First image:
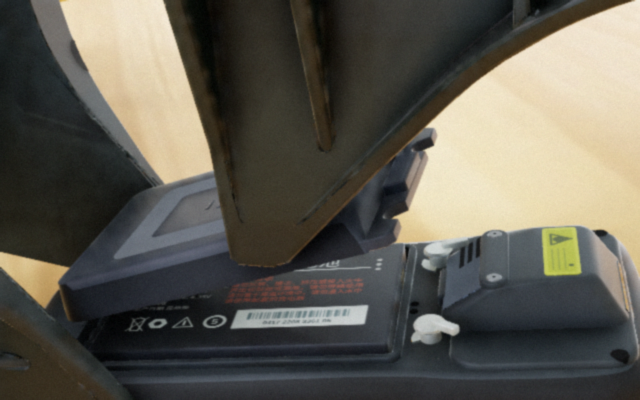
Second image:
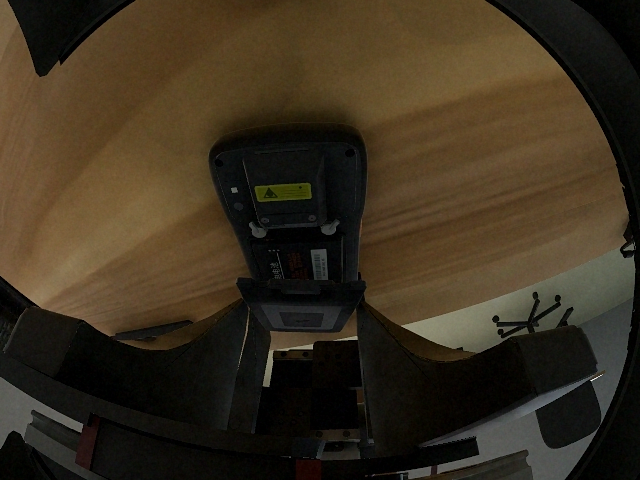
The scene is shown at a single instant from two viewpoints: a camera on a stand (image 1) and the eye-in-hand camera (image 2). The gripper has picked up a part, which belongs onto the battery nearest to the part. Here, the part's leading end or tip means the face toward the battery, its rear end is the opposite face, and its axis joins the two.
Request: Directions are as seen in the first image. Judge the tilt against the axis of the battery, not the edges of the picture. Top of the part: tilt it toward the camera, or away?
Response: Toward
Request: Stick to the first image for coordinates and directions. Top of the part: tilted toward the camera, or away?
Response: Away
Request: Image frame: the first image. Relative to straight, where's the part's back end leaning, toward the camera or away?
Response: It's leaning away from the camera.
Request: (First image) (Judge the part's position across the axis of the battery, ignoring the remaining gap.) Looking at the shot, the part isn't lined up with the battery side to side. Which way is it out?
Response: Right
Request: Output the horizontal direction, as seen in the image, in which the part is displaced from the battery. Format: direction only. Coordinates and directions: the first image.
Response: right
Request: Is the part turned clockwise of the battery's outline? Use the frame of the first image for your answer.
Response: Yes.
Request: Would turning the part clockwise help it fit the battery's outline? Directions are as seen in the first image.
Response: No.
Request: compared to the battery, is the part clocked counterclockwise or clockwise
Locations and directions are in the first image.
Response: clockwise
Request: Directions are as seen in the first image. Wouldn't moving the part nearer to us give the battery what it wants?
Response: No
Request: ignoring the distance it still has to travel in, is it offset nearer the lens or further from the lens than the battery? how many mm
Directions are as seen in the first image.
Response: nearer the lens, 1.6 mm
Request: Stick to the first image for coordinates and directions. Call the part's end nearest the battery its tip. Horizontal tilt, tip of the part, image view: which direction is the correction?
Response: Left
